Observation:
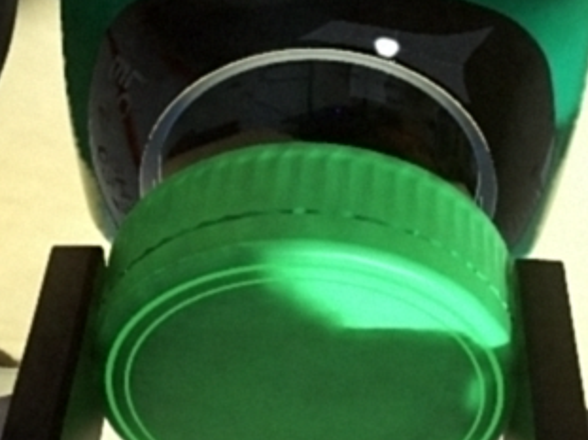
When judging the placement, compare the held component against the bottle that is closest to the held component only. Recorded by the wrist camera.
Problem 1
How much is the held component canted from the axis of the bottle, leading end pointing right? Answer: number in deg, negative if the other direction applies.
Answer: 0

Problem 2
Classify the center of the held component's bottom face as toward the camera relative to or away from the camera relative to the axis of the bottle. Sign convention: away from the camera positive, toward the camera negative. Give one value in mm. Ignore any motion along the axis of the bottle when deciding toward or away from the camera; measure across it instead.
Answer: 1

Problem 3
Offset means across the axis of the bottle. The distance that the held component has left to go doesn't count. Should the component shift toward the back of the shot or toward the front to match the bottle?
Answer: Toward the front

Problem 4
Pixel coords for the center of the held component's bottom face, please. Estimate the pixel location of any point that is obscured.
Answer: [311, 295]

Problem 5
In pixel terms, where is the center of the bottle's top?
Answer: [318, 203]

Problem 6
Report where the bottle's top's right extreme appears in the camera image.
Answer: [496, 214]

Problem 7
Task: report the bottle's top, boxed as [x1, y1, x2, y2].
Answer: [139, 58, 496, 321]

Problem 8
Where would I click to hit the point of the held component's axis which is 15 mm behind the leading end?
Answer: [306, 377]

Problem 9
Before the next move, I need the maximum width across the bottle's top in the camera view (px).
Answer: 359 px

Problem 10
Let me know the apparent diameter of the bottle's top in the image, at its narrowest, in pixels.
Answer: 260 px

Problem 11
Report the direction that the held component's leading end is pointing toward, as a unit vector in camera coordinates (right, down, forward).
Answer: [0.02, -0.69, 0.73]

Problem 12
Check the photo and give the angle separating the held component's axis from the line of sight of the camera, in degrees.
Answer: 48 degrees

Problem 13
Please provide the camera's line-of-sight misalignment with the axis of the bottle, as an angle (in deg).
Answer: 43 degrees

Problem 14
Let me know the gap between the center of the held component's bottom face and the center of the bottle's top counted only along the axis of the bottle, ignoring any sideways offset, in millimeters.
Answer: 19 mm

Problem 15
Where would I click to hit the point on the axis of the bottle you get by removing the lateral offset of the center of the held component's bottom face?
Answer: [312, 291]

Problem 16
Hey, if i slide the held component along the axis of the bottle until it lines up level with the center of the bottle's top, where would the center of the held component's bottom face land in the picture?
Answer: [317, 208]

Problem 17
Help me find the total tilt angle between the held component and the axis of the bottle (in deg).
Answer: 0 degrees
